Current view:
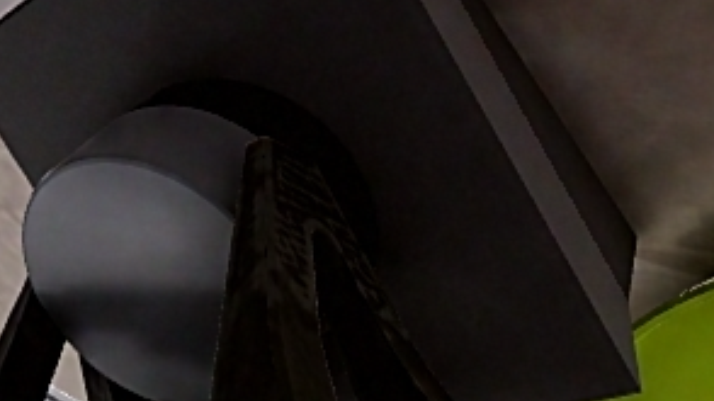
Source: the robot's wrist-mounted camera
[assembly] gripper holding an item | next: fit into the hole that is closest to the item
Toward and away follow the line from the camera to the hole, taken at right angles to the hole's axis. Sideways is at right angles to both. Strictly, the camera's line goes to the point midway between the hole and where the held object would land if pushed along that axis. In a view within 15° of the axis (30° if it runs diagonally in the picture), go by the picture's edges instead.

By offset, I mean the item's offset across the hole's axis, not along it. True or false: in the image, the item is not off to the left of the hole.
False
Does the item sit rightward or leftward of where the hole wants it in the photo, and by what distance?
Leftward, 3.4 mm
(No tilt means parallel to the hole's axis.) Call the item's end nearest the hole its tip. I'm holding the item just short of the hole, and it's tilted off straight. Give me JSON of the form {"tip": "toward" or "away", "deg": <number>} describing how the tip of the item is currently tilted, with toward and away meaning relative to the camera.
{"tip": "toward", "deg": 5}
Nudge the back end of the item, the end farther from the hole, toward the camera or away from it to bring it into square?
Toward the camera
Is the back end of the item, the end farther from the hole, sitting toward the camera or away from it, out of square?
Away from it
